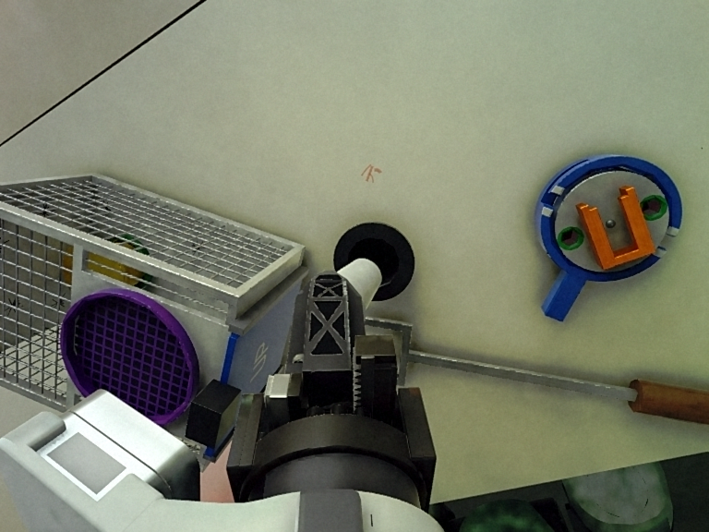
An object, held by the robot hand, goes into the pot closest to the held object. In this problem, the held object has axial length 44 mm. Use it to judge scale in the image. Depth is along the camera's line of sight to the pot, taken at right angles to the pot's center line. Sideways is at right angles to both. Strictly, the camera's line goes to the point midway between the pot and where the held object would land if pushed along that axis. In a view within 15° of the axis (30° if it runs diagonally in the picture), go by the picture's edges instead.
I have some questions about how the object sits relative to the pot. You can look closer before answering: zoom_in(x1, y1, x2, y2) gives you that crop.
zoom_in(320, 220, 430, 330)
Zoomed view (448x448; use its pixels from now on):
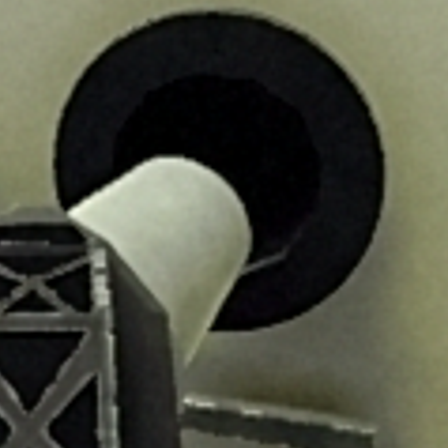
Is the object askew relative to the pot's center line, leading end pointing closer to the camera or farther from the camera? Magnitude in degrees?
20° closer
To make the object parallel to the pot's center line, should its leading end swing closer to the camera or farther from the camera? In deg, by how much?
20° farther
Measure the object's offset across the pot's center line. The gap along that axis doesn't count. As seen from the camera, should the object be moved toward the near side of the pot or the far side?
near
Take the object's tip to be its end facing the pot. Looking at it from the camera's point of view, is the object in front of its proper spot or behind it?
behind
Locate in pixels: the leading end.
[186, 220]
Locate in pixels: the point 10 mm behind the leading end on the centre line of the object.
[153, 256]
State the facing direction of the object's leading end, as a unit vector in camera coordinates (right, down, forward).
[0.47, -0.47, 0.75]
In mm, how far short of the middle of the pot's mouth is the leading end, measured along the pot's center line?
15.4 mm
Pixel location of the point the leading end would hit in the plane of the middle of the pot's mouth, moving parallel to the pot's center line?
[205, 188]
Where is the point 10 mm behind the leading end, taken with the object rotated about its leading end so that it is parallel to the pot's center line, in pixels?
[172, 243]
